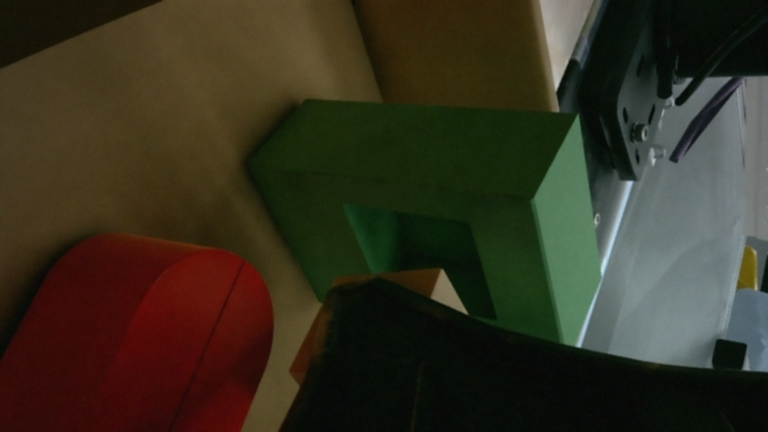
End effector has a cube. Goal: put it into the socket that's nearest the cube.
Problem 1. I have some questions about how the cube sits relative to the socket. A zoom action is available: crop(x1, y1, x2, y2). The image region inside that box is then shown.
crop(220, 82, 570, 432)
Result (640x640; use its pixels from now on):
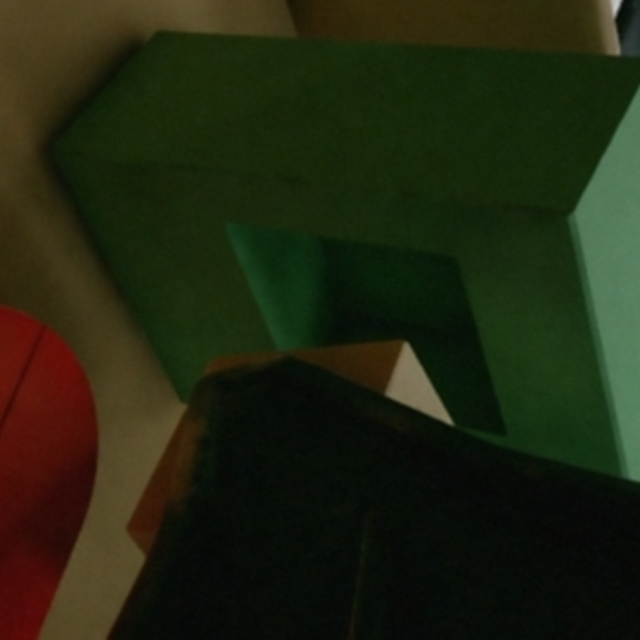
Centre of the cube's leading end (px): (351, 422)
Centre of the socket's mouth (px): (366, 330)
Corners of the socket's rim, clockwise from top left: (222, 222), (455, 256), (508, 437), (294, 390)
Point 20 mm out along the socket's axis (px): (301, 437)
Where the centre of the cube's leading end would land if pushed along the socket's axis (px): (390, 356)

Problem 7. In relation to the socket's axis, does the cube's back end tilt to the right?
Yes

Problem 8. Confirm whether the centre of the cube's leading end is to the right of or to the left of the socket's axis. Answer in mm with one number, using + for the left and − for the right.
-4.7

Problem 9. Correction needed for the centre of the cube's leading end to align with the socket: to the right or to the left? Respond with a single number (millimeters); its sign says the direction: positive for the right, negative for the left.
-4.7

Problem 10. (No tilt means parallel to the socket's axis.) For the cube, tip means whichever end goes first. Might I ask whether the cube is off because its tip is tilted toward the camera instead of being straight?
No

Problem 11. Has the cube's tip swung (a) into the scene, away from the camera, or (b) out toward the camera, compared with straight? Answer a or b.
a

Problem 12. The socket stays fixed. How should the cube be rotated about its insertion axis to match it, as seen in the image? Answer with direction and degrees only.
clockwise 10 degrees

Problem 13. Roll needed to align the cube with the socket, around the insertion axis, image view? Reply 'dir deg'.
cw 10

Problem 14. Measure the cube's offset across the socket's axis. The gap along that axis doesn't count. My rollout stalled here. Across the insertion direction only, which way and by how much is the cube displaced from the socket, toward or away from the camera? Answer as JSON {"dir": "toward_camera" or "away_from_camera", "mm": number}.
{"dir": "away_from_camera", "mm": 2.5}

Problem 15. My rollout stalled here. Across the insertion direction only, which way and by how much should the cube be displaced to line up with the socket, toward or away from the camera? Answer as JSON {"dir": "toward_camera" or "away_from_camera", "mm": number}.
{"dir": "toward_camera", "mm": 2.5}
